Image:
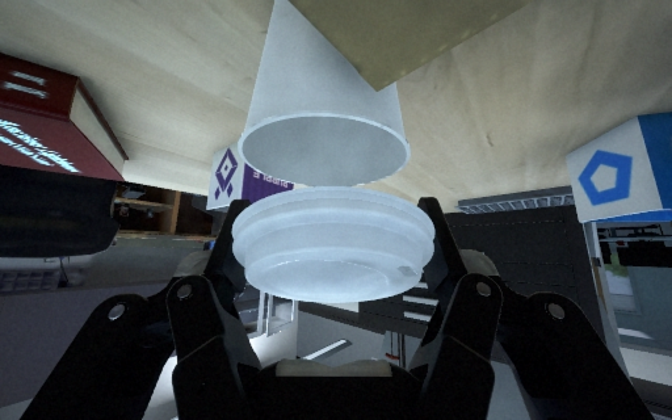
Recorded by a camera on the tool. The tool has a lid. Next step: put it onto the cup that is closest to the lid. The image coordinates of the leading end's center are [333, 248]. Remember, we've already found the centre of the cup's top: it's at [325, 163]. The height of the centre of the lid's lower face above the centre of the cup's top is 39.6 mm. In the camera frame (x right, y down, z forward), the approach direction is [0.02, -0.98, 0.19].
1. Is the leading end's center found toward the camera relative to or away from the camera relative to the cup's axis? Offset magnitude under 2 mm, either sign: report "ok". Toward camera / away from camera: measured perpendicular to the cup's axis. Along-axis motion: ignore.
ok
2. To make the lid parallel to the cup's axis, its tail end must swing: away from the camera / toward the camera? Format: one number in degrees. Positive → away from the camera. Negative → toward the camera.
+24
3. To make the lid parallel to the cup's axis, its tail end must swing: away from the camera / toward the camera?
away
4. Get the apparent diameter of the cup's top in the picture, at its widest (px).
173 px
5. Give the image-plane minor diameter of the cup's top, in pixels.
74 px
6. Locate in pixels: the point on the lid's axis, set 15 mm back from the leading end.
[333, 283]
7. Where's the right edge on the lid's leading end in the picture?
[427, 250]
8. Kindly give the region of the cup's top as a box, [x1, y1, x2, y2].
[237, 112, 410, 187]
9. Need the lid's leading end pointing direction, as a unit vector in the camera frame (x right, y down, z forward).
[0.00, -0.82, 0.57]
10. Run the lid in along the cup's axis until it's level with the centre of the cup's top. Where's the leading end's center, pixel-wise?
[335, 163]
